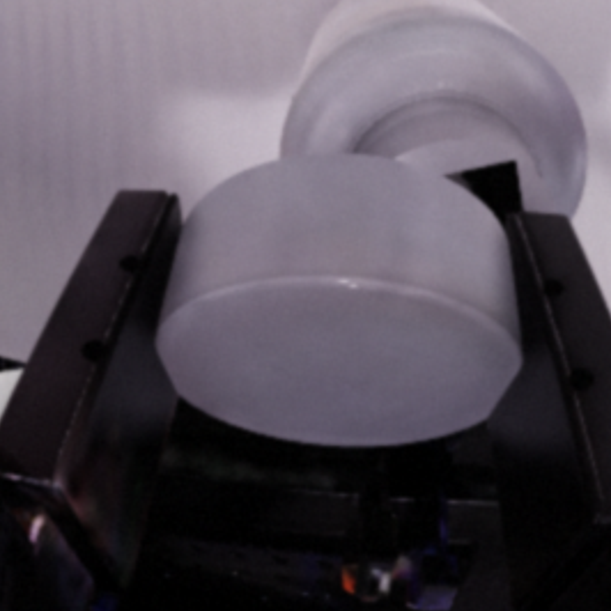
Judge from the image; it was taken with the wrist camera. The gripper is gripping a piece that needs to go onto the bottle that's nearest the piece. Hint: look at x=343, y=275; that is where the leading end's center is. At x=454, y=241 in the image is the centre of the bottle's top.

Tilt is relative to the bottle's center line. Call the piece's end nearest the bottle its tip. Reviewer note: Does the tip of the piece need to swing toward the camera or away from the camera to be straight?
The tip needs to swing 20° away from the camera.

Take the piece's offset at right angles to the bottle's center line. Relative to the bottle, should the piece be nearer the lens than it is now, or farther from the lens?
Farther

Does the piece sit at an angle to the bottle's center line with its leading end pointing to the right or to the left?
right

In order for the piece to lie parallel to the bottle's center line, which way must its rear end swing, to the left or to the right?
right

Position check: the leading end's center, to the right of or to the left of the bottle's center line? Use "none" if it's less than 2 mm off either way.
left
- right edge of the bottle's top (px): x=559, y=231
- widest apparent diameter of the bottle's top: 213 px
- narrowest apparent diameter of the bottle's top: 183 px
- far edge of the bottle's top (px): x=457, y=326
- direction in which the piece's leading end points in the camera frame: [0.09, -0.83, 0.55]
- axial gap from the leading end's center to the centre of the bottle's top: 14.5 mm
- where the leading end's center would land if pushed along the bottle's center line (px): x=346, y=216
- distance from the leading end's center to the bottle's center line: 15.8 mm
